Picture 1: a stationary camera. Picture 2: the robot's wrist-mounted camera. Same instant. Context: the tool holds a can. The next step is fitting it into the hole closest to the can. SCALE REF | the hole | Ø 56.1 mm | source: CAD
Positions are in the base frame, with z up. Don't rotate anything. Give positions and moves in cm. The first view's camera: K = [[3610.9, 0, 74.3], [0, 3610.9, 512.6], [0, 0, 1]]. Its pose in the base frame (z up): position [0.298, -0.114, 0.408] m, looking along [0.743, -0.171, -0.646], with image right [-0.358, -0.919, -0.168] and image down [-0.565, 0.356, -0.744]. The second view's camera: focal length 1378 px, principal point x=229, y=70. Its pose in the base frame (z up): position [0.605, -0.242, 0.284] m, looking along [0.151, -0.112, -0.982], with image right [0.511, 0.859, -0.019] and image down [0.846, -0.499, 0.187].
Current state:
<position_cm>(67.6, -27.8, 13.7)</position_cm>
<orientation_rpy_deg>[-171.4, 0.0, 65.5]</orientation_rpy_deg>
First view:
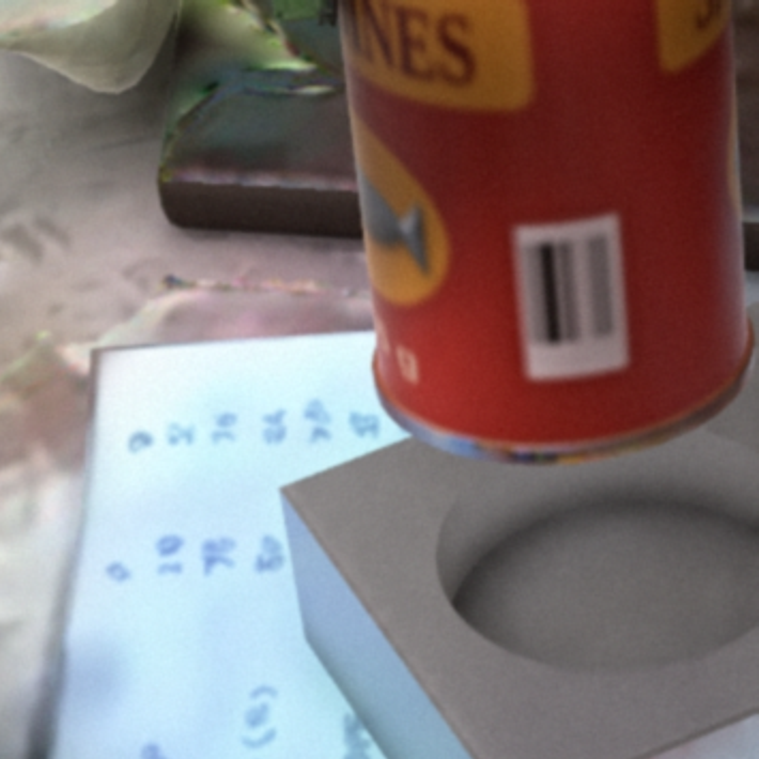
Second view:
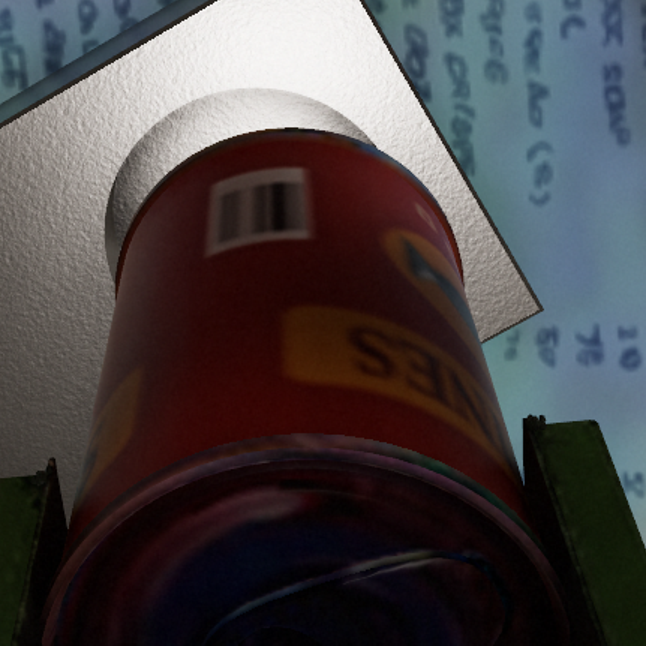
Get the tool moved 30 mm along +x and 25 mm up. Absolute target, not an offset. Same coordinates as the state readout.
(70.6, -27.8, 16.2)

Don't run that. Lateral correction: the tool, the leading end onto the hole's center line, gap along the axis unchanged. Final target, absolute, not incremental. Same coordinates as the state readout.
(67.6, -28.4, 13.7)
